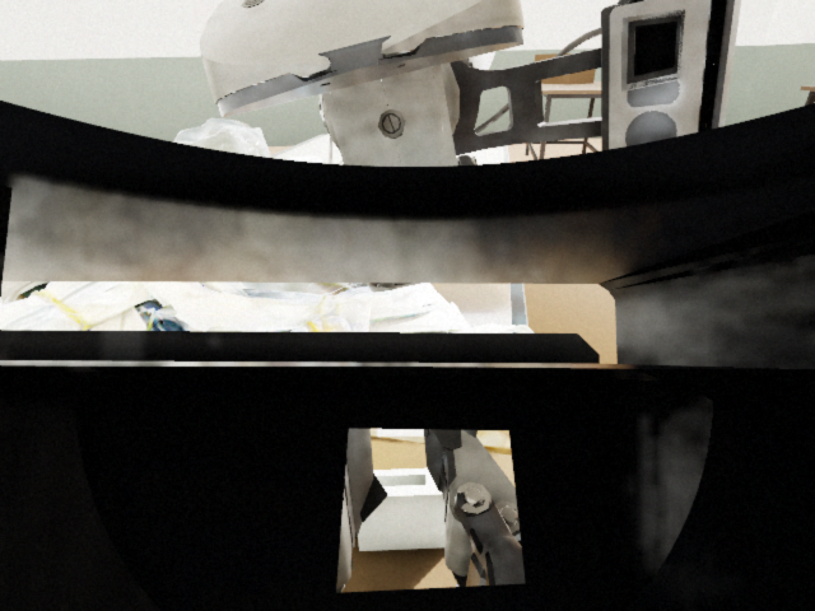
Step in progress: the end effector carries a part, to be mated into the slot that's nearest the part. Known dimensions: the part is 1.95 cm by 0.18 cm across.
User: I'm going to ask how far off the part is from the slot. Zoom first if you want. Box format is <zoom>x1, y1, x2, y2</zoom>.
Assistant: <zoom>330, 390, 460, 520</zoom>
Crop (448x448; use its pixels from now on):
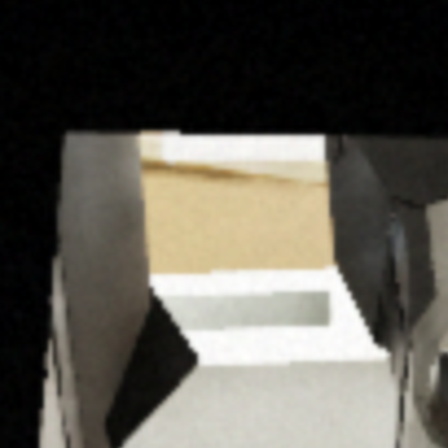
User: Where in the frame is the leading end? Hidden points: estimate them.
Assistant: (248, 155)
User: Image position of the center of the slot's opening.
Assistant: (240, 311)
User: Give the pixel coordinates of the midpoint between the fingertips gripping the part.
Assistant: (246, 26)
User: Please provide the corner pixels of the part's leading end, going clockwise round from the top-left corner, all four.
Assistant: (162, 151), (334, 148), (335, 160), (161, 163)
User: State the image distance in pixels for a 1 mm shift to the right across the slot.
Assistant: 7.9
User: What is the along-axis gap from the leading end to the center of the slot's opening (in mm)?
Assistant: 31.8 mm
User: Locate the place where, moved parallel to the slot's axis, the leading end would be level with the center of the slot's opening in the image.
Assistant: (254, 343)
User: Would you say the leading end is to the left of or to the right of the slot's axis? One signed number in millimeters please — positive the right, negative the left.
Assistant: 1.7
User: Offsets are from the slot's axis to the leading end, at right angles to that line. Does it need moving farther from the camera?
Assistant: Yes.
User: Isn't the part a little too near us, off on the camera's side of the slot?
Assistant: Yes
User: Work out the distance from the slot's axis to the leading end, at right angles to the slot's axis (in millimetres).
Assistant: 5.2 mm
